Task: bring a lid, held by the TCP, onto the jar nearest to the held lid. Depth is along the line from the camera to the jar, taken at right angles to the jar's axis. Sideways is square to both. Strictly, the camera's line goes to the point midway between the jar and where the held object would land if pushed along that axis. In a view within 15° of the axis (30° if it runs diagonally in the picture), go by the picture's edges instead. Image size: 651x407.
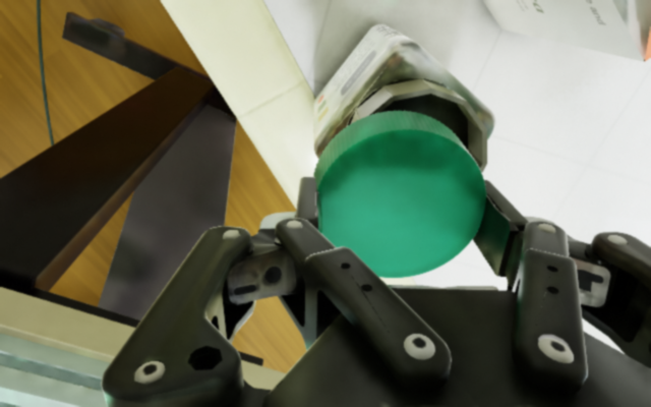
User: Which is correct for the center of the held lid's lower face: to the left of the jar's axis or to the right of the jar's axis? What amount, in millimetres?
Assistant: 14.9 mm left
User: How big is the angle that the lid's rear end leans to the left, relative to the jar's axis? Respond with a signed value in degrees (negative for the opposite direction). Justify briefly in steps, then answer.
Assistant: Leading end at [390, 187]
20 mm back along its center line: [399, 211]
If it were straight, that would be at [400, 210]
The difference has a component of 1.0 px to the left
At about 2.66 px/mm, that's 1.0 / 2.66 = 0.4 mm
Its rear end leans asin(0.4 / 20) = 1° that way, so its leading end points to the right
Final answer: 1
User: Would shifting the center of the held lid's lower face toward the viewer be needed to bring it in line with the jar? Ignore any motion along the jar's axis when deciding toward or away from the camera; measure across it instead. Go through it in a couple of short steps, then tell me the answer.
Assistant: Leading end at [390, 187], jar at [417, 160]
Gap along the axis ≈ 4.7 mm
Pushed straight on, it lands at [389, 182]
Its miss has a component of 6.6 px away from the viewer
Scale that way ≈ 2.08 px/mm
Offset = 6.6 / 2.08 = 3.2 mm
Final answer: Yes
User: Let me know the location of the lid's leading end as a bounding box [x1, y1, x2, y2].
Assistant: [312, 110, 470, 250]
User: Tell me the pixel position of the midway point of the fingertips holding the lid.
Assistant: [390, 193]
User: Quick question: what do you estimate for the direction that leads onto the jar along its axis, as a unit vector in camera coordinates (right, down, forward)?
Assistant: [-0.03, -0.47, 0.88]
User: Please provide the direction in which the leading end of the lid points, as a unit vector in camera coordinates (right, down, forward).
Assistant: [-0.03, -0.50, 0.87]
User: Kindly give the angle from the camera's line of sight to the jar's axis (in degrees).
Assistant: 27
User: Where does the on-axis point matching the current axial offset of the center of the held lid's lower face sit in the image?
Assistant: [420, 165]
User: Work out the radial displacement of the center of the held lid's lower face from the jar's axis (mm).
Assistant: 15.2
